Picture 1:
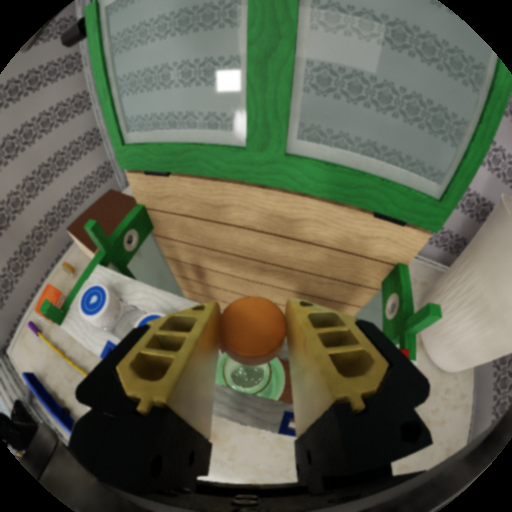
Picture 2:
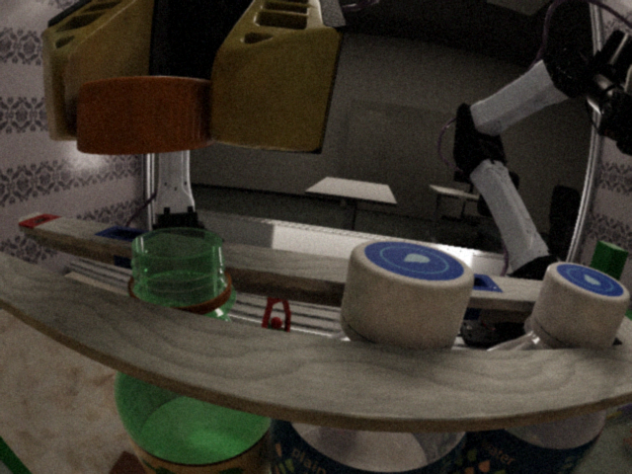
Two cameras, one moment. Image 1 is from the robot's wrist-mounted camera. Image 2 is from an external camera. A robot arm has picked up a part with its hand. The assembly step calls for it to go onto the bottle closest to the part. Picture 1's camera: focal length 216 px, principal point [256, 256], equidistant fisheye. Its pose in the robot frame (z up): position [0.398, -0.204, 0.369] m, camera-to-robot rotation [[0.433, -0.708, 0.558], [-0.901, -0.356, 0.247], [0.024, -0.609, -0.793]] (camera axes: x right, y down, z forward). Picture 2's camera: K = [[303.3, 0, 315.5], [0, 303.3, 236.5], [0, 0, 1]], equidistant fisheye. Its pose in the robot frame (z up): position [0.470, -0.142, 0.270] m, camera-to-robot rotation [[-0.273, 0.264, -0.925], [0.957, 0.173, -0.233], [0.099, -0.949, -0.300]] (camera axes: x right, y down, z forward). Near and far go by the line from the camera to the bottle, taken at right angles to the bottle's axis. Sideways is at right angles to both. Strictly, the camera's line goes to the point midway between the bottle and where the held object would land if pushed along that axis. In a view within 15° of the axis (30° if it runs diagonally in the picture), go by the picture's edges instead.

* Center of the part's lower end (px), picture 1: [252, 335]
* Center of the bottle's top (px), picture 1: [246, 369]
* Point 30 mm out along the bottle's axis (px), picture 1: [245, 360]
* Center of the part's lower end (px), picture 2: [146, 141]
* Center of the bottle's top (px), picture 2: [176, 240]
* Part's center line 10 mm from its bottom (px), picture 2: [148, 94]
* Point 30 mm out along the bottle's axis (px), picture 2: [177, 124]
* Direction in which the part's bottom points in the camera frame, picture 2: [-0.14, 0.90, 0.41]
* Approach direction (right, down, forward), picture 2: [-0.10, 0.95, 0.30]
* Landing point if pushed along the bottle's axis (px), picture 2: [150, 258]
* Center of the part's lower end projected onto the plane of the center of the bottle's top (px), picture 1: [252, 347]
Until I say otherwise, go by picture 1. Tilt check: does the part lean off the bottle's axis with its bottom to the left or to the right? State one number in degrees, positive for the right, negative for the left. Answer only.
1.1
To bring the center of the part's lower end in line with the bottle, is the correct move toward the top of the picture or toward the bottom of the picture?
Down
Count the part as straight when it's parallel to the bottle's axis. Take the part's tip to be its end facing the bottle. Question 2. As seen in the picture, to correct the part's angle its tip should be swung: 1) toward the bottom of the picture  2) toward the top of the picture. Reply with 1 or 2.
2
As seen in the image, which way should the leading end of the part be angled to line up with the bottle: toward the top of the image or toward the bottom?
top
